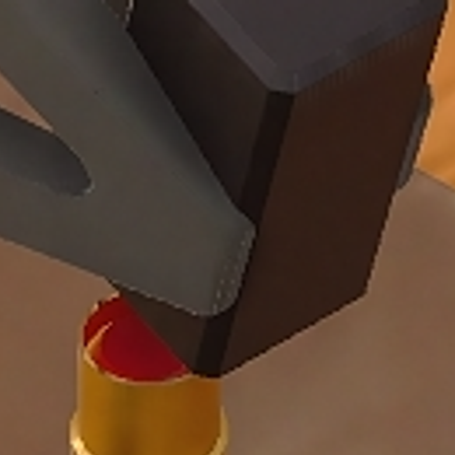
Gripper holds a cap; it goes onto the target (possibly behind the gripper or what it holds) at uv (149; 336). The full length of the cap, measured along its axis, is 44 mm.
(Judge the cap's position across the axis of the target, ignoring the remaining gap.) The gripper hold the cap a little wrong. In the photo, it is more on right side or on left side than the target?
Right side

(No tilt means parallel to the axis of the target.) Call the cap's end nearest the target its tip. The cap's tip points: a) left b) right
a

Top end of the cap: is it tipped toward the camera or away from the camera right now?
toward

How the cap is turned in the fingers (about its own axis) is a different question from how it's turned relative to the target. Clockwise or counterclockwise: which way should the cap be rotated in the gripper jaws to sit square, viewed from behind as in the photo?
Counterclockwise

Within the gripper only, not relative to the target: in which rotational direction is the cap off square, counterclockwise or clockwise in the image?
Clockwise

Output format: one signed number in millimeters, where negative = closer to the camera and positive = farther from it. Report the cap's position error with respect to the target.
1

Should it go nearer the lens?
Yes

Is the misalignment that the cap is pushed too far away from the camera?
Yes
